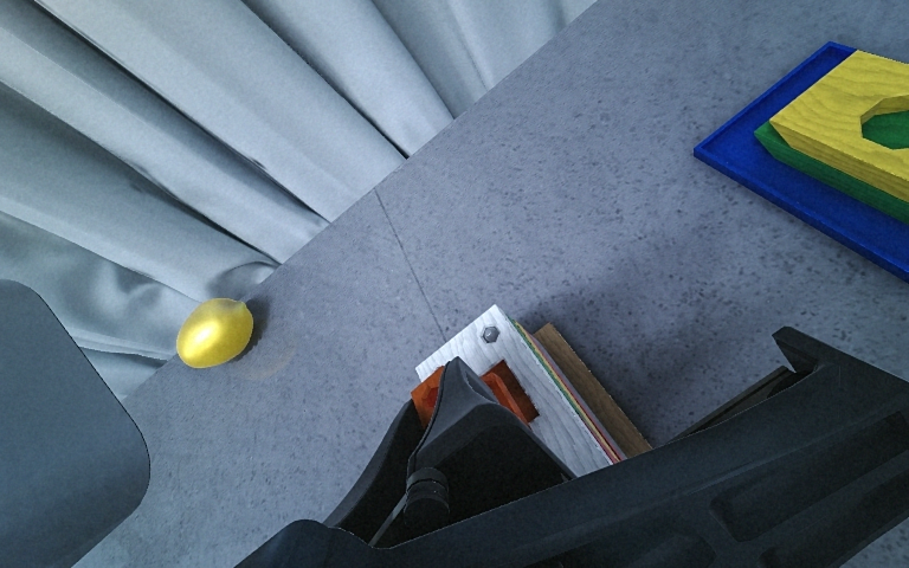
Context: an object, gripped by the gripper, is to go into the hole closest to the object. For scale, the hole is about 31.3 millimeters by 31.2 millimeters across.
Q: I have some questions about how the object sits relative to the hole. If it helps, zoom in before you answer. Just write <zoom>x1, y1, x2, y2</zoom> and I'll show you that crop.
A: <zoom>350, 288, 630, 568</zoom>
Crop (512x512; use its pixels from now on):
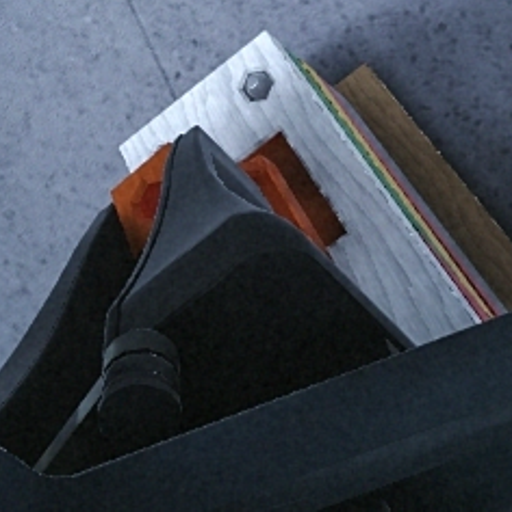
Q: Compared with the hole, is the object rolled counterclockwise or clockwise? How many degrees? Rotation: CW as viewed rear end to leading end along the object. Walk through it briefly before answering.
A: Across its leading end, its midline runs from [209, 287] to [304, 211]
Matched to the hole, that would run from [208, 285] to [305, 213]
So it's rolled about 2° counterclockwise
Final answer: counterclockwise, 2 degrees
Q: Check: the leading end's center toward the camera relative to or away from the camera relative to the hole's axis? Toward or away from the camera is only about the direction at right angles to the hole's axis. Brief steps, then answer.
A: Leading end at [256, 250], hole at [263, 213]
Gap along the axis ≈ 8.9 mm
Pushed straight in, it lands at [270, 253]
Its miss has a component of 16.3 px toward the camera
Scale that way ≈ 3.72 px/mm
Offset = 16.3 / 3.72 = 4.4 mm
Final answer: toward
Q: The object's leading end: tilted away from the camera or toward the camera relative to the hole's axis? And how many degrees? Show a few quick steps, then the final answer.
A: If it were straight, the object would be seen about 24° from end-on
It's seen about 34° from end-on
Its rear end leans 34 - 24 = 10° away from the camera, so its leading end points toward the camera
Final answer: toward, 10 degrees
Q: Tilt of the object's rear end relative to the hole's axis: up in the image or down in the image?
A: up
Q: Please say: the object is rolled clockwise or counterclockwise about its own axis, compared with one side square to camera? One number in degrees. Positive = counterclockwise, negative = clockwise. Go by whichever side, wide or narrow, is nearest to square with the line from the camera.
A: -32
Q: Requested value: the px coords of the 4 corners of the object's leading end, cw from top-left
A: [187, 236], [275, 163], [337, 265], [235, 346]
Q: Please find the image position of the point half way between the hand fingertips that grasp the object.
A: [173, 191]
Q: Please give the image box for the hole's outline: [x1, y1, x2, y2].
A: [187, 126, 349, 307]
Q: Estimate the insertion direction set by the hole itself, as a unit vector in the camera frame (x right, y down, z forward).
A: [0.47, 0.38, 0.79]
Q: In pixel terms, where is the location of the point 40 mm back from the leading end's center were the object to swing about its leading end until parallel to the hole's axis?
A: [173, 231]
